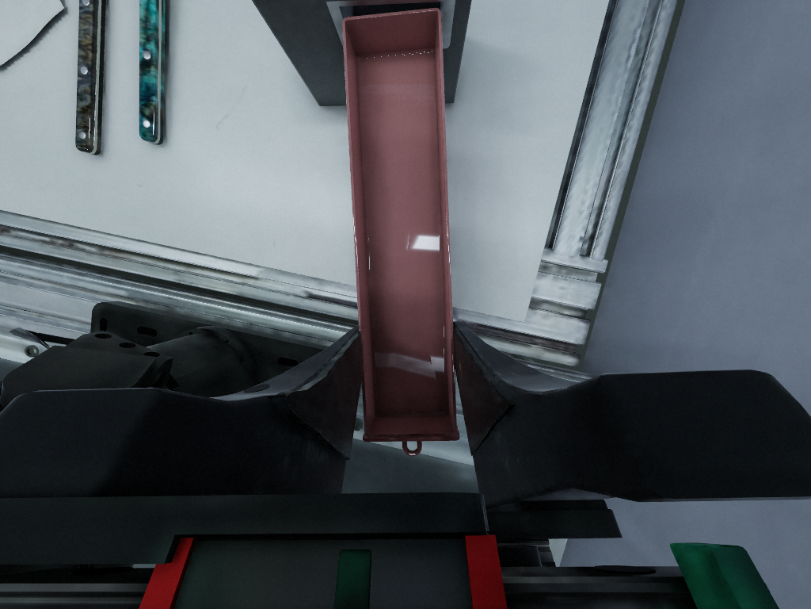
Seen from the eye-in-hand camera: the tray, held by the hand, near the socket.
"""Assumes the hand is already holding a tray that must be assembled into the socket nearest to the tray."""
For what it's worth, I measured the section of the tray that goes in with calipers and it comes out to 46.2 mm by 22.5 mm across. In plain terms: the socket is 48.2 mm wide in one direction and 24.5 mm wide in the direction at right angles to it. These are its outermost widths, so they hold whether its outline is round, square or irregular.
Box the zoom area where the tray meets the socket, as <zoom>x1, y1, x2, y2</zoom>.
<zoom>170, 0, 630, 460</zoom>
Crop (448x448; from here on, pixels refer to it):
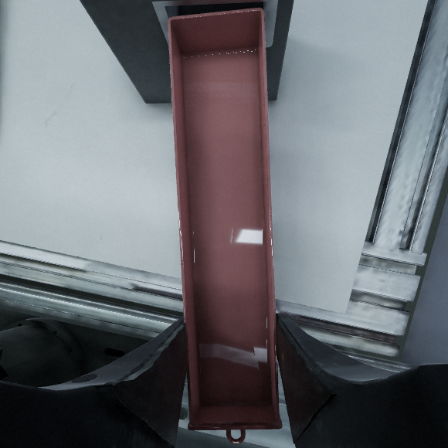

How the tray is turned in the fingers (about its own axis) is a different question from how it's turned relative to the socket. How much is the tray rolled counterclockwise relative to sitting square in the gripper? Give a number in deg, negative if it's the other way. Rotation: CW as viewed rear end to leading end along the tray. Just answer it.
+0.9

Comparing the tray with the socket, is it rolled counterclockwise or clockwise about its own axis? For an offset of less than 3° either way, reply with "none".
none

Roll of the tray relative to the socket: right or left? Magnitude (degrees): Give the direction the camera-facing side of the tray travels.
Right, 0.7°

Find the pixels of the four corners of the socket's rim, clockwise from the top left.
[164, 6], [266, 1], [263, 43], [177, 47]

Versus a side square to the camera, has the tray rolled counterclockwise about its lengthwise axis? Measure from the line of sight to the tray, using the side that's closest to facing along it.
Yes

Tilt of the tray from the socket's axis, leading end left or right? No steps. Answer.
Left

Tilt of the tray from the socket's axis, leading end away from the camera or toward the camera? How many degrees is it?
Away, 4.1°

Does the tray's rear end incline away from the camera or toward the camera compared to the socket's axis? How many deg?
Toward, 4.1°

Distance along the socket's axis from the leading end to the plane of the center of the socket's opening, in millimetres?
3 mm

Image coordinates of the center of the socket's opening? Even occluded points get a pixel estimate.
[217, 26]

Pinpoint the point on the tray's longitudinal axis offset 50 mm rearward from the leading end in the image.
[222, 132]

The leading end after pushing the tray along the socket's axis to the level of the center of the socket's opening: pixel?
[217, 26]

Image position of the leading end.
[217, 32]

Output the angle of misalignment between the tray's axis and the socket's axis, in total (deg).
5.3°
